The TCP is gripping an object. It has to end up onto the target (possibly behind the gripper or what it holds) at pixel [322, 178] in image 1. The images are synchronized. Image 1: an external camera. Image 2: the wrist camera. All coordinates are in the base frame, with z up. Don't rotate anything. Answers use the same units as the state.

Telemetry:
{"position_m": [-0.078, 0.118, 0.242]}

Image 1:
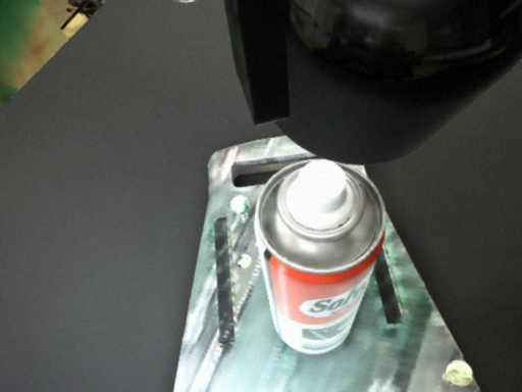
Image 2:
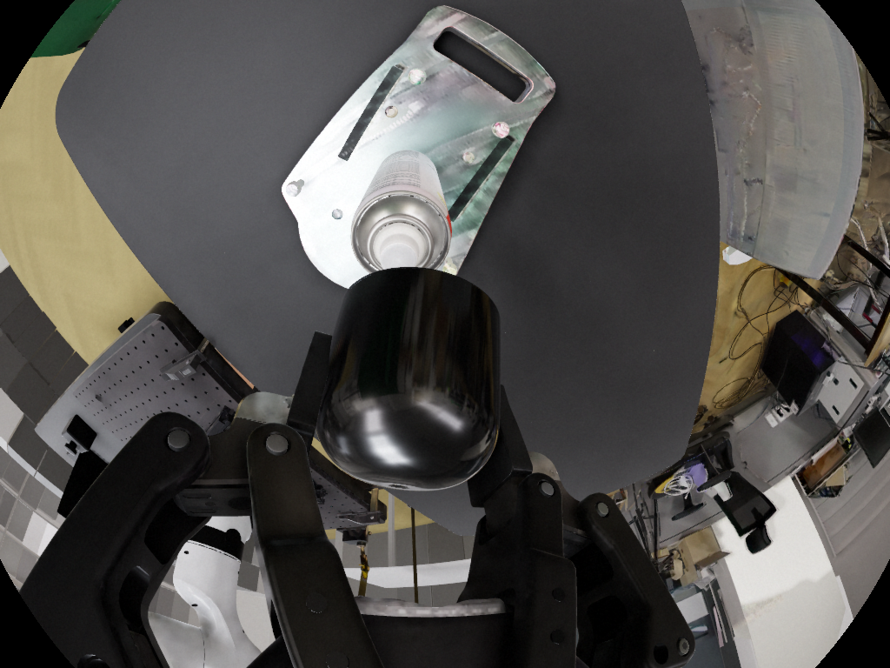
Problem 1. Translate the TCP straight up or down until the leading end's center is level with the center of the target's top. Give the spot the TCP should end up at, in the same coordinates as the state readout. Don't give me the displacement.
[-0.078, 0.118, 0.197]
